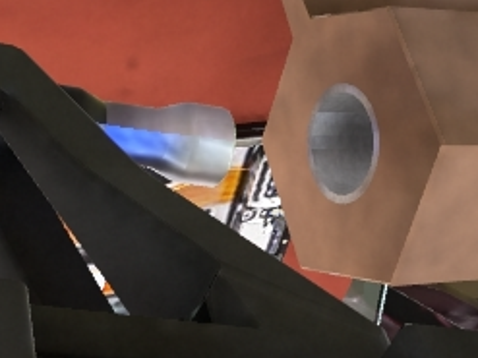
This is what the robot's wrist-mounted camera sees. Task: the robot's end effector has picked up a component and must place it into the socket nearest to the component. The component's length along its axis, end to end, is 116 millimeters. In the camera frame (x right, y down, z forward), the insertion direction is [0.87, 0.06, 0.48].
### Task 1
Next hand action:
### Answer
Swing the component's tail end 8° toward the bottom of the picture and 7° nearer to the camera, pivoting on its leading end. Shift the component 2 mm nearer to the camera. Then guide it straight in.
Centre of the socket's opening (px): [341, 143]
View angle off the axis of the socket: 54°
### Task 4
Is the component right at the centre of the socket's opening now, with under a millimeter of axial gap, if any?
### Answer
No
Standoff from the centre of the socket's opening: 21 mm
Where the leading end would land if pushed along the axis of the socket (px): [333, 146]
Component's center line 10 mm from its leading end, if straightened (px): [161, 147]
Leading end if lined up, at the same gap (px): [227, 143]
